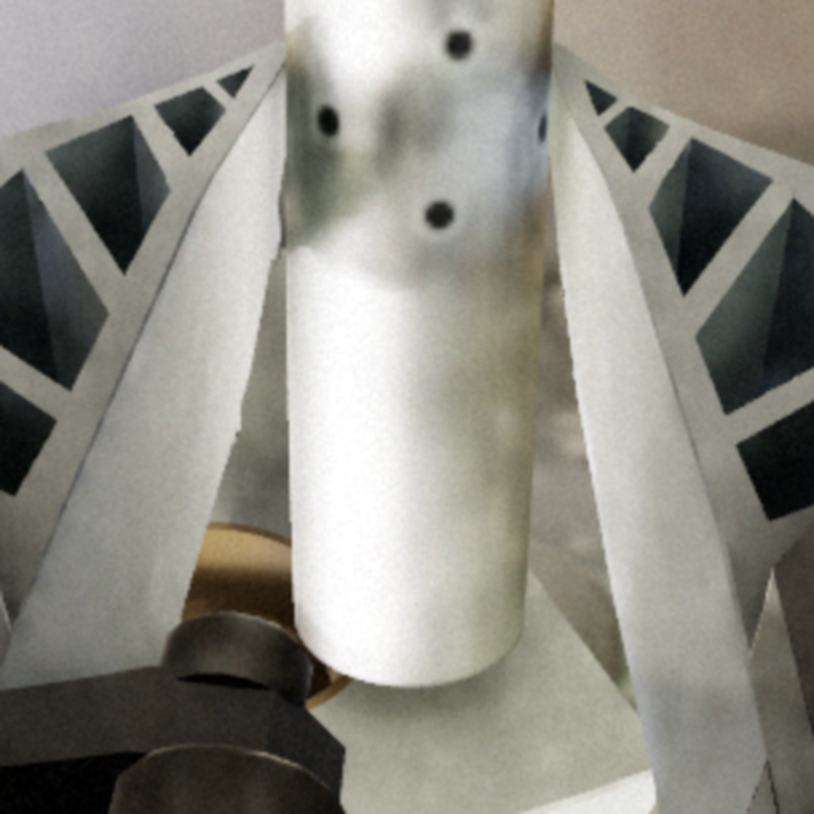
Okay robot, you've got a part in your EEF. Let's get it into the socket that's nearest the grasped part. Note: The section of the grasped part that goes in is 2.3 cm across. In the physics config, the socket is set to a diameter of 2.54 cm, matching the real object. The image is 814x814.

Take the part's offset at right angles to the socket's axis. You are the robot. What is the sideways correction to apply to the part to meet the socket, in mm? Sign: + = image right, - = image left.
-17 mm
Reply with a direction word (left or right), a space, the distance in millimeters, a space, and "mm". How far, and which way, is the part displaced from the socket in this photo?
right 17 mm
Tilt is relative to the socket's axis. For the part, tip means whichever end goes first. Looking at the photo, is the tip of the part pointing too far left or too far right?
It's pointing too far right.
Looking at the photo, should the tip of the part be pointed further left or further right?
It should be pointed further left.
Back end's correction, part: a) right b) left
a
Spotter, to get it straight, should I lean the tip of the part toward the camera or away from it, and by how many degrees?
Away from the camera, 9°
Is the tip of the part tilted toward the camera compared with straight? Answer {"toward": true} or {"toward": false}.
{"toward": true}
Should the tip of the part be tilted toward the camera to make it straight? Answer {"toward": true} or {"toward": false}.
{"toward": false}
